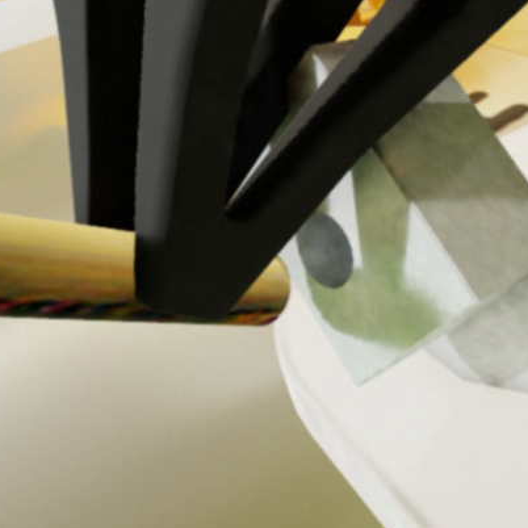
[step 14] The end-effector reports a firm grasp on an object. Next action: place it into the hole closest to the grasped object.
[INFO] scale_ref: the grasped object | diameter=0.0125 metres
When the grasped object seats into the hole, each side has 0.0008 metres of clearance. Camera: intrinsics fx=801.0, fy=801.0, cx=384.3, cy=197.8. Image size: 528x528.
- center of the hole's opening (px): (324, 250)
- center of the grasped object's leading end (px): (266, 288)
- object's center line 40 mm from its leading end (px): (43, 268)
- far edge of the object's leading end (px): (240, 296)
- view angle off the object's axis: 45°
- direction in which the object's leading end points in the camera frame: [0.59, 0.15, 0.79]

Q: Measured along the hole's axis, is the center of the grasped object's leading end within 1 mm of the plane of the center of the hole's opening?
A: no
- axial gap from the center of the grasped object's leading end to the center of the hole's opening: 13 mm
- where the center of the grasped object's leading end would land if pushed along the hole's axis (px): (323, 263)

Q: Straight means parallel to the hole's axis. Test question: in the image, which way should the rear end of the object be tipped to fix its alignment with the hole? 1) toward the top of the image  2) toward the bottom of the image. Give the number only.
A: 2

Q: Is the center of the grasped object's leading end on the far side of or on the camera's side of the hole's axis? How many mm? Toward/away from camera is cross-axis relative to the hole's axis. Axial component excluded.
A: far side, 2 mm

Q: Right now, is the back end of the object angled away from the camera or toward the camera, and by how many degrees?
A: Toward the camera, 13 degrees
